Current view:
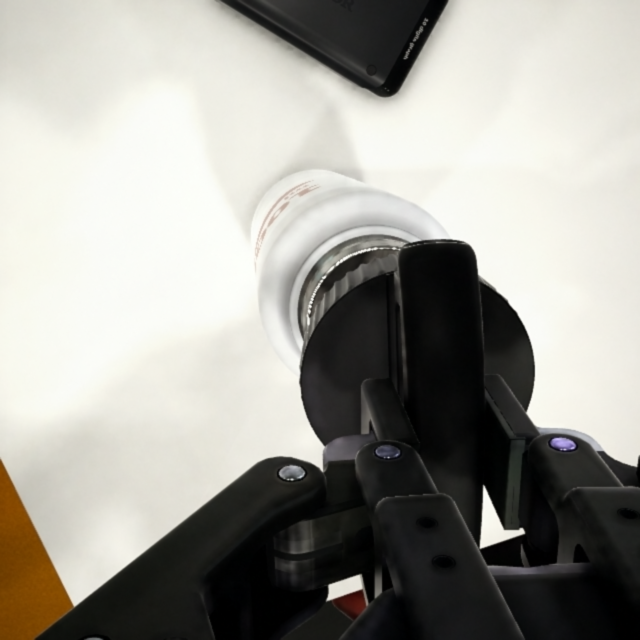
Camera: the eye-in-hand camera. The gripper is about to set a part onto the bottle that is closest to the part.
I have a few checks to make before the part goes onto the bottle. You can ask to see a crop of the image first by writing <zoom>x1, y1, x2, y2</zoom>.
<zoom>220, 190, 550, 520</zoom>
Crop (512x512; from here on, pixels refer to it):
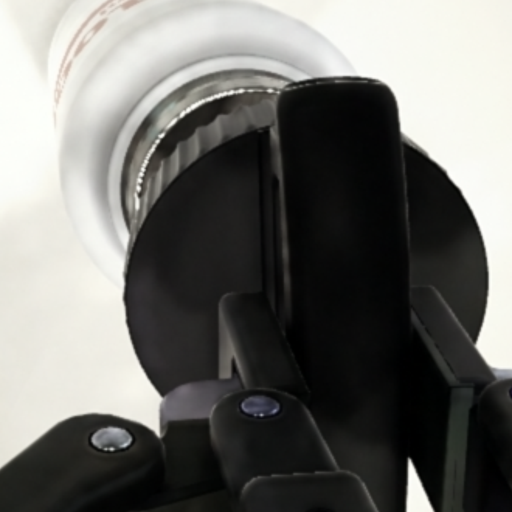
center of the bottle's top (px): [251, 202]
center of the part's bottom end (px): [290, 256]
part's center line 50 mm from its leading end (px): [333, 366]
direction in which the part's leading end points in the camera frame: [-0.01, -0.31, 0.95]
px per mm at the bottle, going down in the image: 4.0
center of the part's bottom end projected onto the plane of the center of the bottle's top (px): [253, 207]
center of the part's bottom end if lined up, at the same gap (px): [288, 251]
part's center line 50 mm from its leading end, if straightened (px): [364, 353]

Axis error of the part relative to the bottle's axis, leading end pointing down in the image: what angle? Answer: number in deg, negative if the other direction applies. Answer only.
-3

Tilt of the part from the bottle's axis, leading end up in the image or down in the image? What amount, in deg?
up, 3 deg

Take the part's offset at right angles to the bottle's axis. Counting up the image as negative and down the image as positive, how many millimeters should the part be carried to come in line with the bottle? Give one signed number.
-1.2 mm

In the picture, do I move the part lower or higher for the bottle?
Move it higher in the picture.

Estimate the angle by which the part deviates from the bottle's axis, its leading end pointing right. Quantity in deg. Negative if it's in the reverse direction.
6

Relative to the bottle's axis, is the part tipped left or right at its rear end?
left
